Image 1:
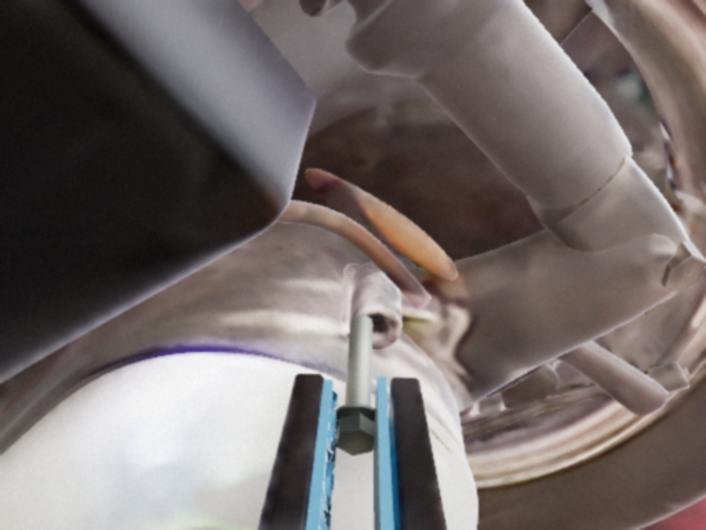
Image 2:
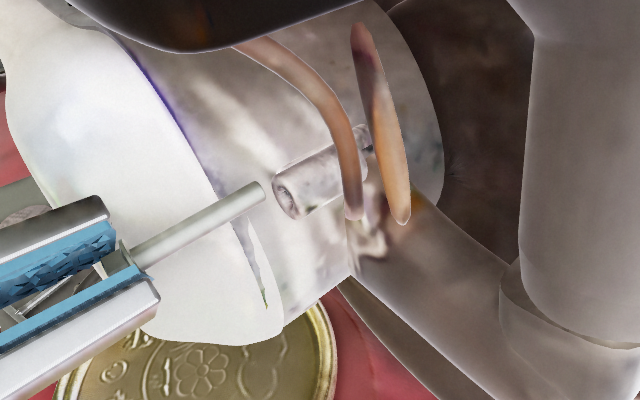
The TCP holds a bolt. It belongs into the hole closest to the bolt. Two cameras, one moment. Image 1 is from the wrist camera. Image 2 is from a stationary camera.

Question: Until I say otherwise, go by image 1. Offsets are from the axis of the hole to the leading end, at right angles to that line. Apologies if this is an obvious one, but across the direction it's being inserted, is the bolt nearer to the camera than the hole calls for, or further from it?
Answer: nearer
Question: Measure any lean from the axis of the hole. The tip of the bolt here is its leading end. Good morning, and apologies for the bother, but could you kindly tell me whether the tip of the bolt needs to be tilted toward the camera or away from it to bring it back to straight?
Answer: Away
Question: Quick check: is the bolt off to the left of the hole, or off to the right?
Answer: It's off to the left.
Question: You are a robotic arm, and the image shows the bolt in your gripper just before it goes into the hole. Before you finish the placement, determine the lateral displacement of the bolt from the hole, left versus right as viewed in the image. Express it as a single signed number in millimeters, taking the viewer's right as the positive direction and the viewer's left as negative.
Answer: -3.8 mm
